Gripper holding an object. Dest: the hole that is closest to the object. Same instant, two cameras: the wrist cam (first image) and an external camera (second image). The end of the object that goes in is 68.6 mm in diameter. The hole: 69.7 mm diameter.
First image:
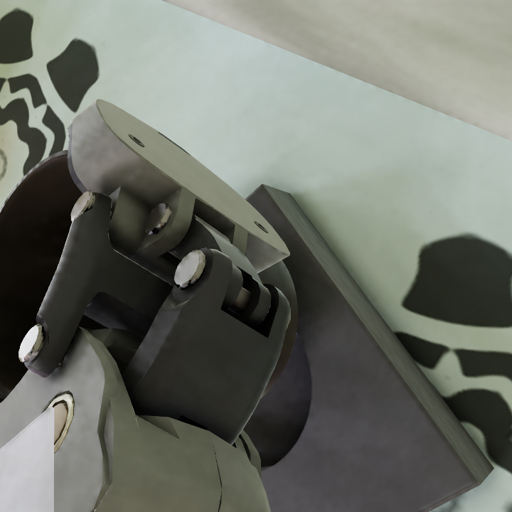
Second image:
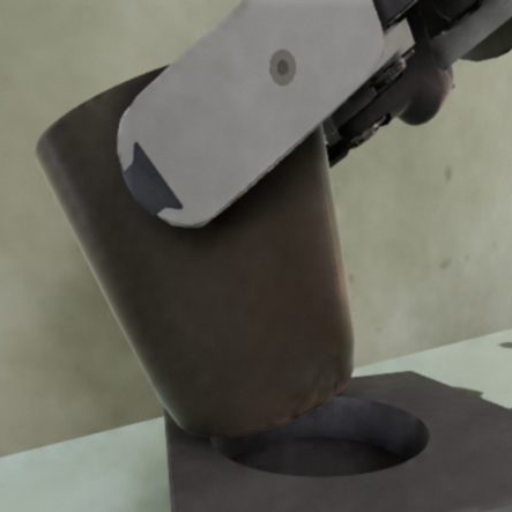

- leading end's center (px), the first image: [224, 323]
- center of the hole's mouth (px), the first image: [221, 379]
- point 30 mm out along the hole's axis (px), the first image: [177, 387]
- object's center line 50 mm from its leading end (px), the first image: [119, 294]
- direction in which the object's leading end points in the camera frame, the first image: [0.72, 0.25, 0.65]
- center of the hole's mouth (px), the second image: [316, 426]
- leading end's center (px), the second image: [263, 390]
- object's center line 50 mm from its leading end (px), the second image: [214, 239]
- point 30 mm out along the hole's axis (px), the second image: [316, 333]
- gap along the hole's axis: 9.2 mm
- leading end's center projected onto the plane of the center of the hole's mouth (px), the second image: [265, 415]
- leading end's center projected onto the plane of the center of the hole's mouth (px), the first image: [236, 323]
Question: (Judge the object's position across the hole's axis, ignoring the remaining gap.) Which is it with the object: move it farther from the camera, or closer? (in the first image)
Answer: Move it farther from the camera, 9.0 mm.
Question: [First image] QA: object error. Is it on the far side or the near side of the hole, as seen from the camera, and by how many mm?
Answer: Near side, 9.0 mm
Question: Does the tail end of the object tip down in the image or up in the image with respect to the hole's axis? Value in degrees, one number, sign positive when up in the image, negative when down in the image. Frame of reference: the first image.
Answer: 12
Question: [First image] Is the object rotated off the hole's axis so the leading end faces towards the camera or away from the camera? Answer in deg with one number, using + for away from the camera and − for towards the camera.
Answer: -9
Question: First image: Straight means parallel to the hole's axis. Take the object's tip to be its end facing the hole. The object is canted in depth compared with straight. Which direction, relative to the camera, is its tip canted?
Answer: Toward the camera
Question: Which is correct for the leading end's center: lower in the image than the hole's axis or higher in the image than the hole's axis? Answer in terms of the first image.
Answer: higher
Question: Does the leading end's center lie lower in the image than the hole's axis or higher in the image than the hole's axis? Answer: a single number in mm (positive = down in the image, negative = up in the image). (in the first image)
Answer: -19.7
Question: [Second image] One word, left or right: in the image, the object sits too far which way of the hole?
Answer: left
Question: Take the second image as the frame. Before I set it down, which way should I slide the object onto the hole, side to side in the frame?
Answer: Right
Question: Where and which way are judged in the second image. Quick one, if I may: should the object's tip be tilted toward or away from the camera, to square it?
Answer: Toward
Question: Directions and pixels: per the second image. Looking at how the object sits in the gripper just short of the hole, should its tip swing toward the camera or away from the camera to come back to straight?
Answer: Its tip should swing 7° toward the camera.
